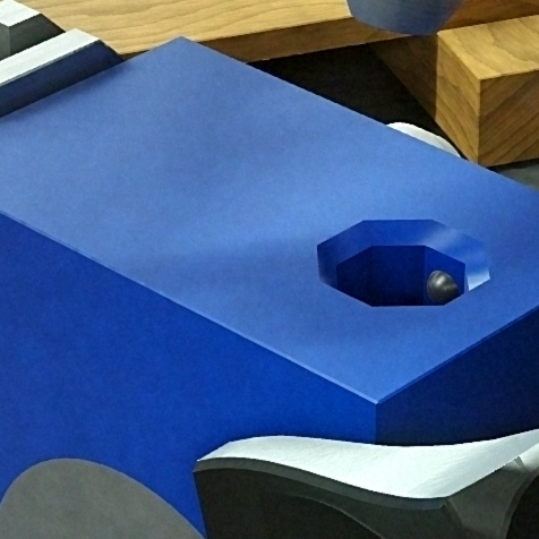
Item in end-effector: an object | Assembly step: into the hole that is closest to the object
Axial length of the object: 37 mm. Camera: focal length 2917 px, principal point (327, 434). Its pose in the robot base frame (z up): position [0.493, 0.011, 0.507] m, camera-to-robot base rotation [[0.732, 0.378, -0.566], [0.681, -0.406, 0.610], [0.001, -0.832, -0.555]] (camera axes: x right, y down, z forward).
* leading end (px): (394, 23)
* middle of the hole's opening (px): (403, 262)
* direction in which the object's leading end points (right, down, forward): [-0.19, 0.92, 0.34]
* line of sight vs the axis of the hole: 60°
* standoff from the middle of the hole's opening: 33.1 mm
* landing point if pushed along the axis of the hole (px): (391, 254)

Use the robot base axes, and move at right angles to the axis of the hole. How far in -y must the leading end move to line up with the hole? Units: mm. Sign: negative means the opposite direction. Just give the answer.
+0.5

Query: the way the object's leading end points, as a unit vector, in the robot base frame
[0.02, -0.30, -0.95]

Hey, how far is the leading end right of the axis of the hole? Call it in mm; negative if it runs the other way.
-1.6

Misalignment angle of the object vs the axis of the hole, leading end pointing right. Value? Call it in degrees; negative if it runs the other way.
-10

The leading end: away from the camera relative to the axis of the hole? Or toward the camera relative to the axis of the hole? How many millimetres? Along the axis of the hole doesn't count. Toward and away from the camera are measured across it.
away, 2.1 mm

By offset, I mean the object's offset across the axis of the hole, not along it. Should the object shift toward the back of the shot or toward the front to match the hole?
Toward the front

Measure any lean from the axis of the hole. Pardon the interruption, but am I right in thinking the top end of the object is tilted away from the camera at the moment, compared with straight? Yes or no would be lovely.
Yes

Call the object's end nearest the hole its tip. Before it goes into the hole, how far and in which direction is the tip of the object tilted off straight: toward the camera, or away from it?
14° toward the camera

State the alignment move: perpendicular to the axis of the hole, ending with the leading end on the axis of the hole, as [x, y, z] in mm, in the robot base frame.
[2.6, -0.5, 0.0]

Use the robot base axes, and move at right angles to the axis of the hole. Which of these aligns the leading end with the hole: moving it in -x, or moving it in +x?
+x

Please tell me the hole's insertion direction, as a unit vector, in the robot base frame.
[0.00, 0.00, -1.00]
